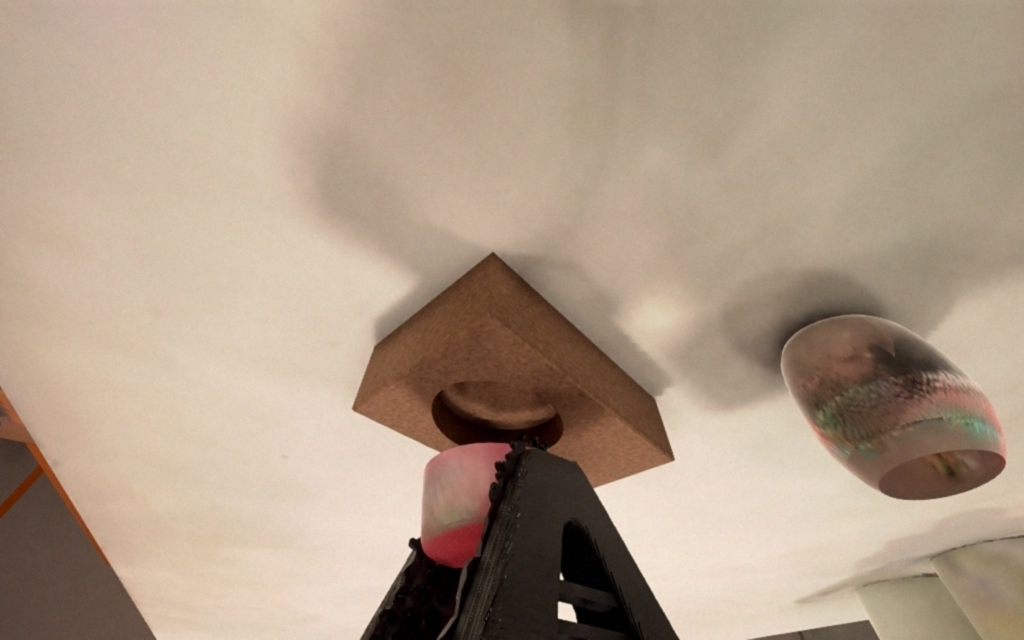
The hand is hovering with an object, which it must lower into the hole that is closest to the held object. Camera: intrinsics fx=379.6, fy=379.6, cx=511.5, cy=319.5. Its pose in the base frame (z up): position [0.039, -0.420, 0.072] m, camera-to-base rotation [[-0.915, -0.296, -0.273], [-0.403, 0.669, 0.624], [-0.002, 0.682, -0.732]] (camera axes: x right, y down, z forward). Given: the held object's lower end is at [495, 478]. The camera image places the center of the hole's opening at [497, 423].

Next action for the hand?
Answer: Tilt the object's rear end 8 deg left, pivoting on its leading end. Then push it straight in.

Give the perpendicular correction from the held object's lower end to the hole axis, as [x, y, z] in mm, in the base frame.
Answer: [0.1, -0.4, 0.0]

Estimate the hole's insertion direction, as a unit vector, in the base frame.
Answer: [0.00, 0.00, -1.00]

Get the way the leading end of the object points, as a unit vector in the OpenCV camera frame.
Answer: [-0.13, -0.68, 0.72]

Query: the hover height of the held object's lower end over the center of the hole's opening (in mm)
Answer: 13.5

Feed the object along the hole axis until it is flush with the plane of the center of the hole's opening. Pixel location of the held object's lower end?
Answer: [496, 424]

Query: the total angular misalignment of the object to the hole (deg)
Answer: 8
